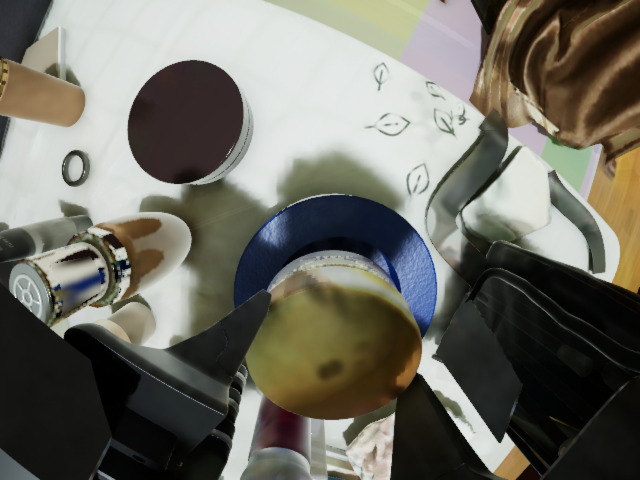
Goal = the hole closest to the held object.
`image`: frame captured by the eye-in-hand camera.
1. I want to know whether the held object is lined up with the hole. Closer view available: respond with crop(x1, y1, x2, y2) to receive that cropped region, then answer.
crop(200, 120, 490, 410)
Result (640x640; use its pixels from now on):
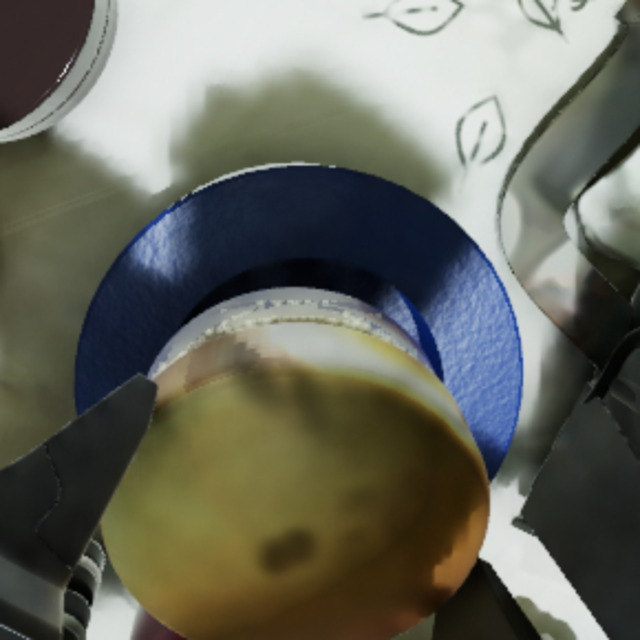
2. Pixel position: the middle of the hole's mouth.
(304, 401)
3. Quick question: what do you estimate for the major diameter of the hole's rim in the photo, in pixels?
285 px
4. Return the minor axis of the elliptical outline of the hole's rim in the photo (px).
265 px
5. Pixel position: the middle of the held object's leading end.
(291, 428)
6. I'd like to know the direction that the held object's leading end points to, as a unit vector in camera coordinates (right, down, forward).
[0.00, -0.31, 0.95]
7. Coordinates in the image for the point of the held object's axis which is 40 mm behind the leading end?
(297, 545)
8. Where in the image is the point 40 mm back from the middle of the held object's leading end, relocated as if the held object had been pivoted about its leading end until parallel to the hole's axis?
(305, 515)
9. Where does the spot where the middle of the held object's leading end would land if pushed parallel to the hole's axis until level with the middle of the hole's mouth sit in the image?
(286, 400)
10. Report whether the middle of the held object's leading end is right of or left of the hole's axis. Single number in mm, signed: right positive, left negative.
-4.2
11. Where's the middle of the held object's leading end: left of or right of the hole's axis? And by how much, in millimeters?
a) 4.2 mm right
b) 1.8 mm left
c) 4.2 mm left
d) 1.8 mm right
c
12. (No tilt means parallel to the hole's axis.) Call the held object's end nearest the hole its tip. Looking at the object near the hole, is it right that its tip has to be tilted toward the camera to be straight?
No
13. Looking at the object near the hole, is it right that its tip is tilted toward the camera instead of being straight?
Yes
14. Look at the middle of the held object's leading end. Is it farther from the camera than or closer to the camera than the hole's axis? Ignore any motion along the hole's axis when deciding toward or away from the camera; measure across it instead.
Closer
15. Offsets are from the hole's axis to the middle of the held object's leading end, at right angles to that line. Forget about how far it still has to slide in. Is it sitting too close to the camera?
Yes
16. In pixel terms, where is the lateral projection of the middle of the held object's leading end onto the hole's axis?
(310, 429)
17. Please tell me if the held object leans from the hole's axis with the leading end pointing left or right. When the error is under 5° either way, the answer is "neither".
neither
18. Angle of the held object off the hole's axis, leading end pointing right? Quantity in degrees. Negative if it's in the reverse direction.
3
